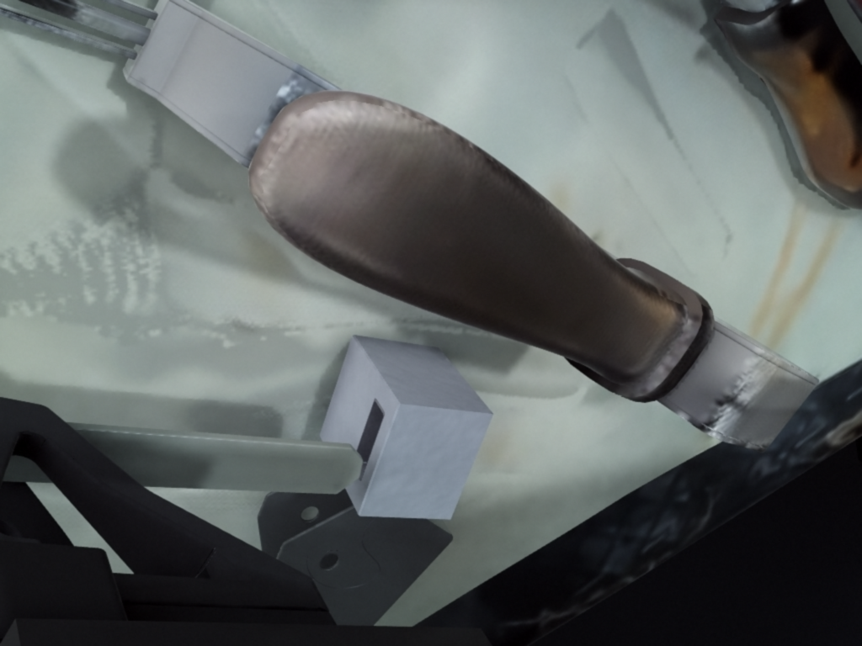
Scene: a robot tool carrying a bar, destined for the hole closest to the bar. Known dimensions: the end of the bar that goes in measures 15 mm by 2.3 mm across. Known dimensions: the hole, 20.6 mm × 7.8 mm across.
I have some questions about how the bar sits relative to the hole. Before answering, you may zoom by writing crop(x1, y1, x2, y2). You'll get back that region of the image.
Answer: crop(50, 276, 420, 646)
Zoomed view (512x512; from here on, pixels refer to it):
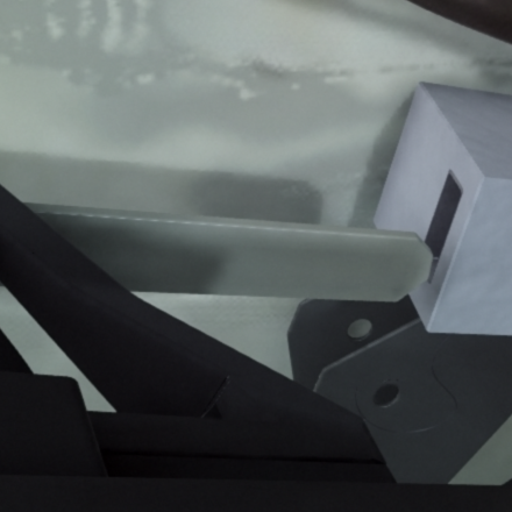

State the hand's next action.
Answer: Tilt the bar's back end 2.2° farther from the camera, pivoting on its leading end. Twist it 4.4° counterclockwise, as seen from its back end. Shift the bar 8 mm up in the image and 10 mm farther from the camera. Then slide it straight in.
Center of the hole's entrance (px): (439, 226)
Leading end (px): (430, 267)
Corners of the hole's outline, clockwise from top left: (449, 171), (462, 192), (430, 281), (418, 258)
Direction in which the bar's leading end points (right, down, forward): [0.85, 0.14, 0.50]
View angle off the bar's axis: 63.2°
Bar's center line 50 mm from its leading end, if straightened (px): (157, 249)
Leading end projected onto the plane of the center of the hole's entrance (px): (457, 269)
